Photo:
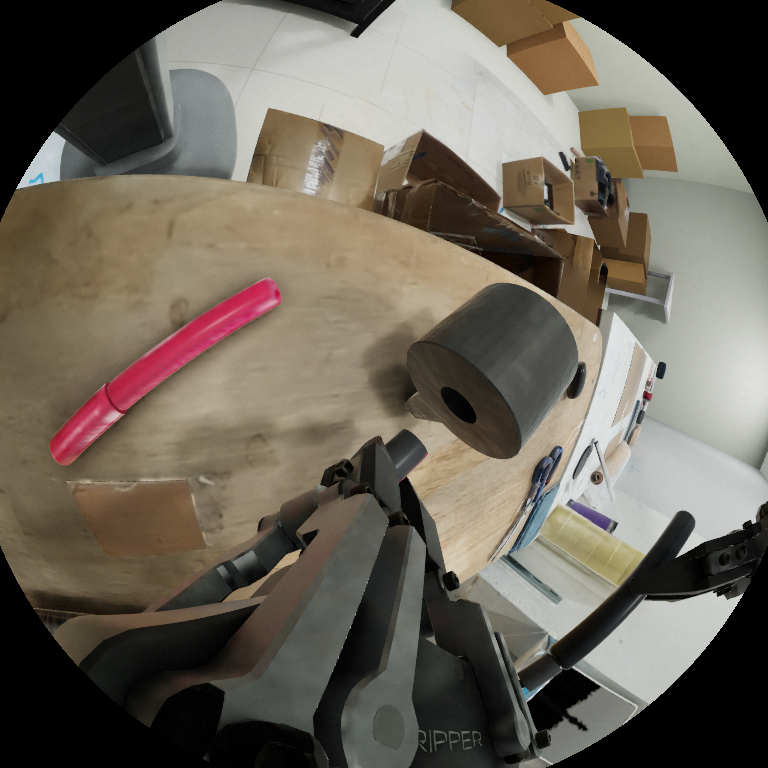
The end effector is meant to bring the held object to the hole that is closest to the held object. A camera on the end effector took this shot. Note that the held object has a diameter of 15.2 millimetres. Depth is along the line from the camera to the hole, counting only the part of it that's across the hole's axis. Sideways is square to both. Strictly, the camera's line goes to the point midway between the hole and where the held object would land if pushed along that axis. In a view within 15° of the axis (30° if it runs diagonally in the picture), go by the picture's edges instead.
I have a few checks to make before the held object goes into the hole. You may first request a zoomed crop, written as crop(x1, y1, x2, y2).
crop(380, 370, 500, 490)
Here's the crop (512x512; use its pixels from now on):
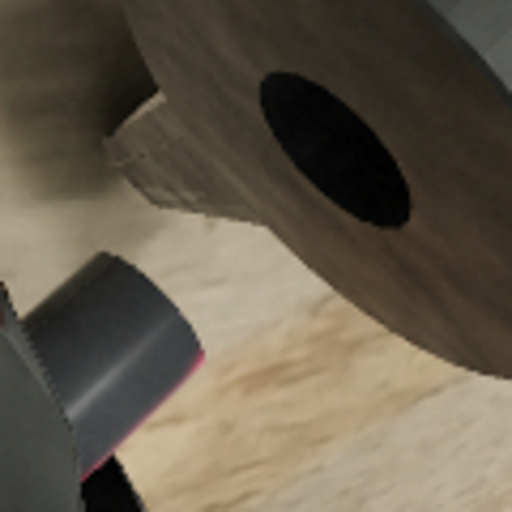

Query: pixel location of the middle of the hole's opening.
x=333, y=151

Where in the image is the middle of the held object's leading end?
x=147, y=311

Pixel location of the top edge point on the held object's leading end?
x=92, y=254

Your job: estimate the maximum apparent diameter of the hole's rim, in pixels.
205

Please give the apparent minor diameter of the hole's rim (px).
80

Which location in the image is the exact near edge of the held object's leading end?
x=165, y=293

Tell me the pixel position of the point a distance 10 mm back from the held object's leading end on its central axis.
x=73, y=379

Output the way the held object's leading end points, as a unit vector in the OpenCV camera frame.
[0.73, -0.59, 0.36]

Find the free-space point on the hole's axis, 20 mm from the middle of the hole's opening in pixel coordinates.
x=192, y=286

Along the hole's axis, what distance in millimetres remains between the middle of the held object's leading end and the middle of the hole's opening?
24.1 mm

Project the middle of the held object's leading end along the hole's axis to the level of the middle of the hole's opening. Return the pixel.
x=315, y=152

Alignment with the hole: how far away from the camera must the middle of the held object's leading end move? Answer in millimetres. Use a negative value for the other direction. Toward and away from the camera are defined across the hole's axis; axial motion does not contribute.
-3.5

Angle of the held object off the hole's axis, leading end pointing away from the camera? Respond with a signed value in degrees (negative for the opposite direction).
6
